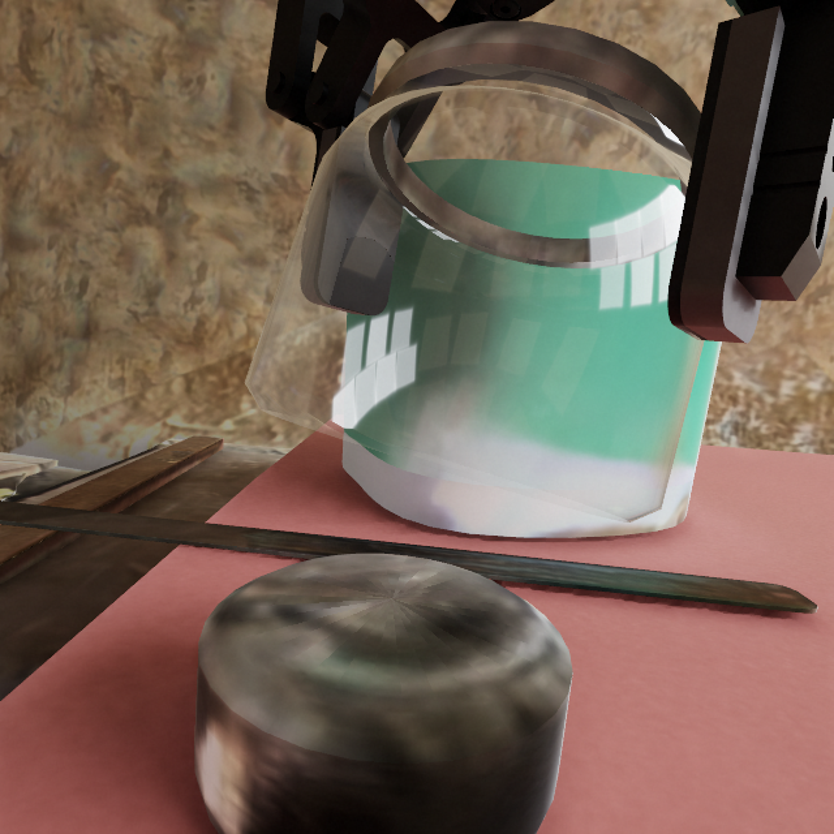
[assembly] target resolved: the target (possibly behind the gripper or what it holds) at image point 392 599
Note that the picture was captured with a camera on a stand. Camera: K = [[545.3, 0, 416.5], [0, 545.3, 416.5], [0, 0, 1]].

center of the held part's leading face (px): (440, 466)
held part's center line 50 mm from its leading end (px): (513, 222)
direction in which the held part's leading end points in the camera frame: [-0.29, 0.95, -0.10]
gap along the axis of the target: 27.7 mm
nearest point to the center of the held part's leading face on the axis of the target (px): (405, 461)
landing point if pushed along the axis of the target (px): (426, 606)
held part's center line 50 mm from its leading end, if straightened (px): (469, 188)

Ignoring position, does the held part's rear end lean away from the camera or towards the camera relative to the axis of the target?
away

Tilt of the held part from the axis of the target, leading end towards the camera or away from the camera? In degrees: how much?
towards, 14 deg

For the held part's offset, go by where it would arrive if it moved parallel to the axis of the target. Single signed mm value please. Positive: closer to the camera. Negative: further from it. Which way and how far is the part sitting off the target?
1.2

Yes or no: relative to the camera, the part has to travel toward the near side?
No

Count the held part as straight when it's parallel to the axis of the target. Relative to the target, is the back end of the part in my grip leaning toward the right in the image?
Yes
